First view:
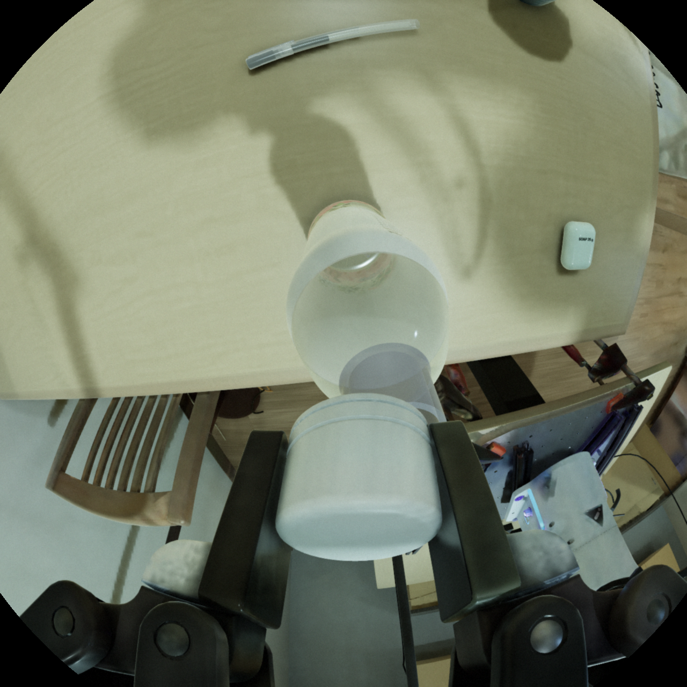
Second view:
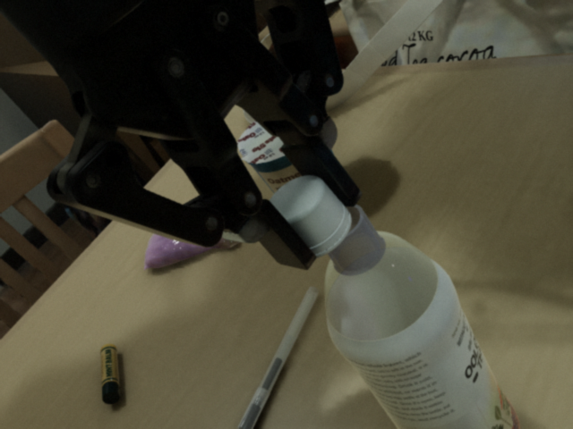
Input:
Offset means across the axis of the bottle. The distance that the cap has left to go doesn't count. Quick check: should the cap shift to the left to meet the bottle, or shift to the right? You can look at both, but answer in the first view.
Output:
It should shift to the right.
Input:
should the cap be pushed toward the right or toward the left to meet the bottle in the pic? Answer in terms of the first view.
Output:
toward the right
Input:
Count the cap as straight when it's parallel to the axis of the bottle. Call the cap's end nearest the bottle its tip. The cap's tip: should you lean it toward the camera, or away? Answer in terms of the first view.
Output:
toward
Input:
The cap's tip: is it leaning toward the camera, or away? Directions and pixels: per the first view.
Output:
away
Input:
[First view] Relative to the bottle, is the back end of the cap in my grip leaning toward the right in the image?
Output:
No
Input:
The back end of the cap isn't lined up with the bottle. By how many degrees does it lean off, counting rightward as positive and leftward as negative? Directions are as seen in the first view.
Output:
-3°
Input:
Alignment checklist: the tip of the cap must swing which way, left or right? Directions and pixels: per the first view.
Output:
left
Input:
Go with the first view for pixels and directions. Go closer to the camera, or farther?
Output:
Farther.
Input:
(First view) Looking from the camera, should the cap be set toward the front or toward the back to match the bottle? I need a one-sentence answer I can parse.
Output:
It should be set toward the back.
